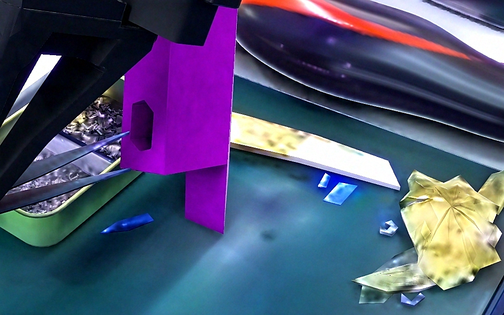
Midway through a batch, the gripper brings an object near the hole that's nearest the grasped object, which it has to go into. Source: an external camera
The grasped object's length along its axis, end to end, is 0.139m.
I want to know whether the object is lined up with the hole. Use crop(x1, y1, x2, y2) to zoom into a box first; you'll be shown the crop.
crop(10, 70, 170, 230)
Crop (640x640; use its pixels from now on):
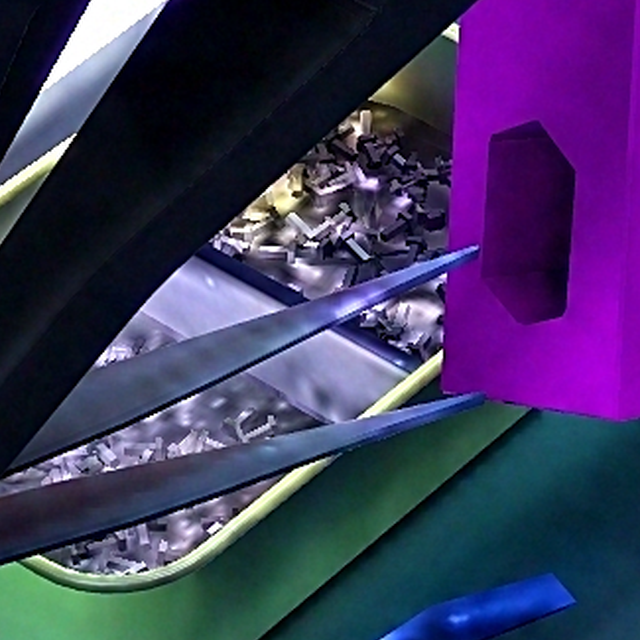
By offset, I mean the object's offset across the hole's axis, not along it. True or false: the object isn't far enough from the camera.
False
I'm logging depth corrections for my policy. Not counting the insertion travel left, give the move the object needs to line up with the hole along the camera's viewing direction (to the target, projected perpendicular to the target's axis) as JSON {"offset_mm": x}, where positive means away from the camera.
{"offset_mm": -5.0}
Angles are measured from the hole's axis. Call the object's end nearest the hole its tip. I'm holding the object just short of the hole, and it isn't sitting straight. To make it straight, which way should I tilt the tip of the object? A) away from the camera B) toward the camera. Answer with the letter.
A
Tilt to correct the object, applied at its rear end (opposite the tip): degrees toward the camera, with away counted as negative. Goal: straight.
3.4°
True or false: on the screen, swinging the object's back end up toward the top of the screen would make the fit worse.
False
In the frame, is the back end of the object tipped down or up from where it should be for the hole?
down
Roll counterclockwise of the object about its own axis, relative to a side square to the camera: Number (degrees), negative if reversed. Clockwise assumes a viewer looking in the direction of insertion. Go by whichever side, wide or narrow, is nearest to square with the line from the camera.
-19.1
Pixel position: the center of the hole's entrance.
[528, 222]
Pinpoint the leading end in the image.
[480, 324]
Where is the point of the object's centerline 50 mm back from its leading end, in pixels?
[94, 452]
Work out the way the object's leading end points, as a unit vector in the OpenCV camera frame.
[0.53, -0.21, 0.82]
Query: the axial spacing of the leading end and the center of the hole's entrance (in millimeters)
2.1 mm
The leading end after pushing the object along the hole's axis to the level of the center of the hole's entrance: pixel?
[494, 322]
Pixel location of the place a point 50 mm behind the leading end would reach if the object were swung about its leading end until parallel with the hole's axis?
[108, 375]
